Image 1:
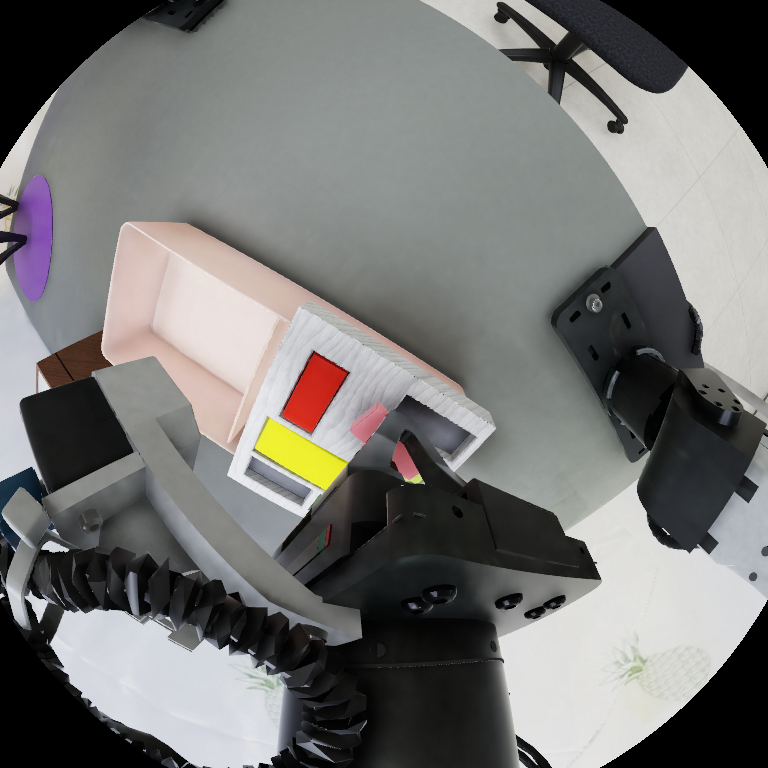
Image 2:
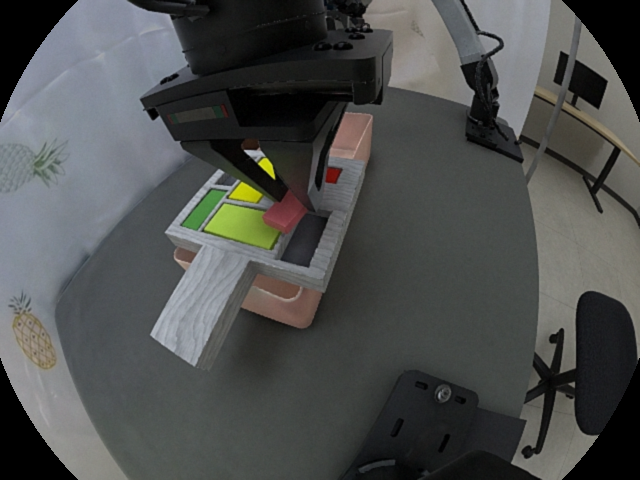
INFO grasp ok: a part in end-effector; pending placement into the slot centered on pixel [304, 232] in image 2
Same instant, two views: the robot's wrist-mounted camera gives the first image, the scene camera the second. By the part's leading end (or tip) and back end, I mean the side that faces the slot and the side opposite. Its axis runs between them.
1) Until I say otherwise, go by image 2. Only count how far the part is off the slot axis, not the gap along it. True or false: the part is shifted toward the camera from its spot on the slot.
False

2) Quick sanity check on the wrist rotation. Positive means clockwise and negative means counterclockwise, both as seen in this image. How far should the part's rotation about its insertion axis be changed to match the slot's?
-13.8°

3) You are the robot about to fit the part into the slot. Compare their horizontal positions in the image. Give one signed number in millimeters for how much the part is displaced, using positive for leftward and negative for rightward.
+2.2 mm

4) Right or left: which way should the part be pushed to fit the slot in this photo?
It should be pushed to the right.

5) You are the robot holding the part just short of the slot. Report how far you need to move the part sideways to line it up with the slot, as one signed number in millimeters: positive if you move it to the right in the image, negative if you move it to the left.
+2.2 mm
